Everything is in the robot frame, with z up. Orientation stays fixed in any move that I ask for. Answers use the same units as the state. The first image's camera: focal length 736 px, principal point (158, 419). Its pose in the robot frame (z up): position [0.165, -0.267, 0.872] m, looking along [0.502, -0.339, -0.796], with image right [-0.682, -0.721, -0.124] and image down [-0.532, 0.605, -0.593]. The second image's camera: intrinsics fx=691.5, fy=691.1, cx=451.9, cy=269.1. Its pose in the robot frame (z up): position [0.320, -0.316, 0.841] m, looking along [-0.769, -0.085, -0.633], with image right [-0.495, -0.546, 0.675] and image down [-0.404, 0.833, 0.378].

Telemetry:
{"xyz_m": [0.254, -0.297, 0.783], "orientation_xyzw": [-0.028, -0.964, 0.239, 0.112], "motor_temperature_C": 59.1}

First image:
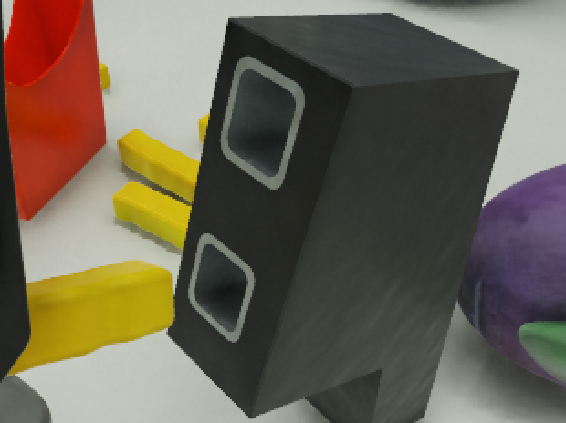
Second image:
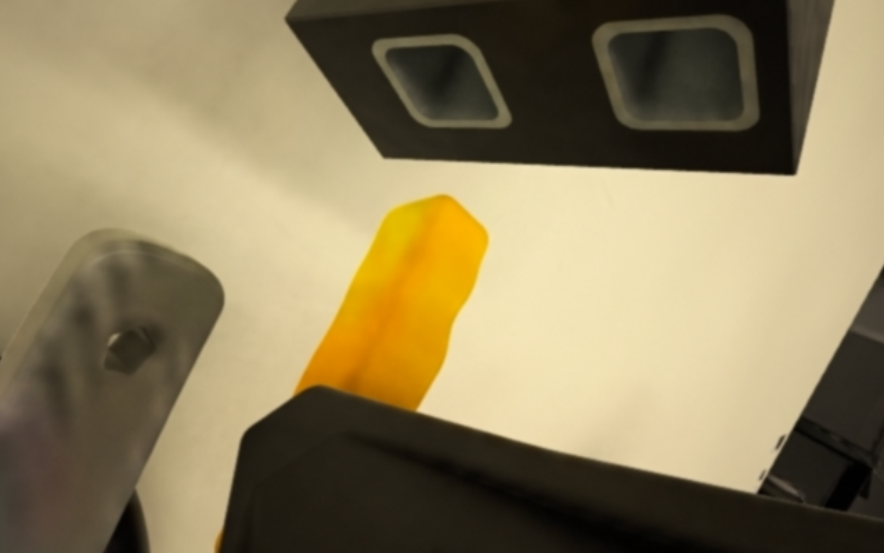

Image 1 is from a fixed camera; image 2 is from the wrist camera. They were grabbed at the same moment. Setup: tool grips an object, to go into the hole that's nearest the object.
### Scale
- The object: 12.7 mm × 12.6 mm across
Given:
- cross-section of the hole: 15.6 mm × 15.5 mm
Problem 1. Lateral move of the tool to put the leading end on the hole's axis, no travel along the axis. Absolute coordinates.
[0.260, -0.296, 0.776]
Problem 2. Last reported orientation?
[-0.028, -0.964, 0.239, 0.112]
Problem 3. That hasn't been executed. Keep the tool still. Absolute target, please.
[0.254, -0.297, 0.783]
